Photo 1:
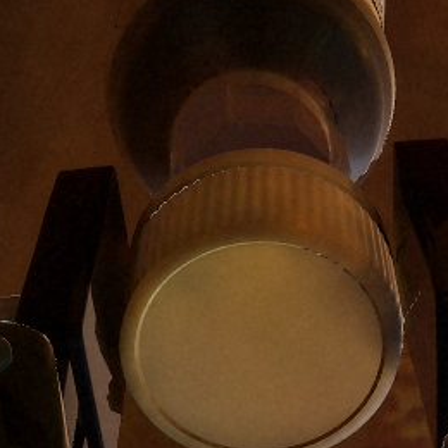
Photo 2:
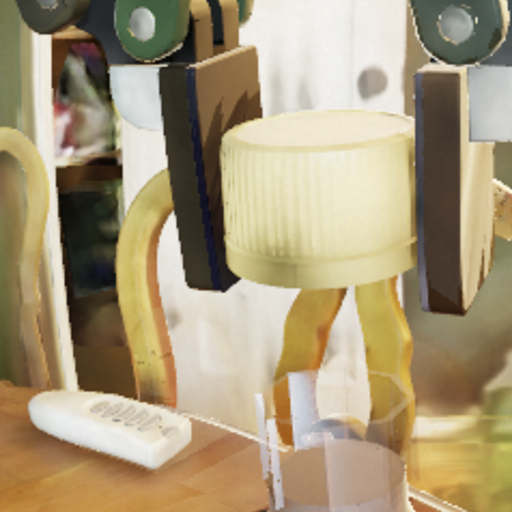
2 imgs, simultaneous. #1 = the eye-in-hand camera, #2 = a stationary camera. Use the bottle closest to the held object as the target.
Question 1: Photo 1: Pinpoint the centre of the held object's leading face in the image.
(259, 269)

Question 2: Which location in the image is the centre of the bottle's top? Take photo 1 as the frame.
(258, 200)

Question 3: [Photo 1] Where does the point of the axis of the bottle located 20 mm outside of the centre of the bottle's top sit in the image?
(259, 253)

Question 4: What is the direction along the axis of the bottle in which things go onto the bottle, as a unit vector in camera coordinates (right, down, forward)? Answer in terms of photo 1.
[-0.01, -0.37, 0.93]

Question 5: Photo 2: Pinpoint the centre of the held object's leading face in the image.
(328, 250)

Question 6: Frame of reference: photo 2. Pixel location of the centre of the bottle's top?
(334, 395)

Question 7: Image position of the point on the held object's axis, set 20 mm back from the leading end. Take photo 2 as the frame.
(321, 128)

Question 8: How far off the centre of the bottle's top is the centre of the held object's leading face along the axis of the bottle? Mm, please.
25.4 mm

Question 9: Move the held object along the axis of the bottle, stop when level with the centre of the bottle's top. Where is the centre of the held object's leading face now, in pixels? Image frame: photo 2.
(334, 395)

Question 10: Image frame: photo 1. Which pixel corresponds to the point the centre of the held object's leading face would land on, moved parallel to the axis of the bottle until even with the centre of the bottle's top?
(257, 200)

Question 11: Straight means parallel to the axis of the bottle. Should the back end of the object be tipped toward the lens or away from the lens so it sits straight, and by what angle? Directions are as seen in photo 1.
Toward the lens, 6°

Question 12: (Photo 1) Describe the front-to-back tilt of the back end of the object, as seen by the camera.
Leaning away from the camera

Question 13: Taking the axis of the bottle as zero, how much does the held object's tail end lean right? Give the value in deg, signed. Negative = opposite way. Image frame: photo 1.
0

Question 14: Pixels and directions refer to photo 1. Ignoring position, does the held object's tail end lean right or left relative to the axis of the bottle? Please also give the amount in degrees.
0°

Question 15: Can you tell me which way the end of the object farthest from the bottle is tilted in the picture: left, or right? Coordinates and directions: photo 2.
Left

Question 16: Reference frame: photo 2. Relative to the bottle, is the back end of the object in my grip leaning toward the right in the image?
No
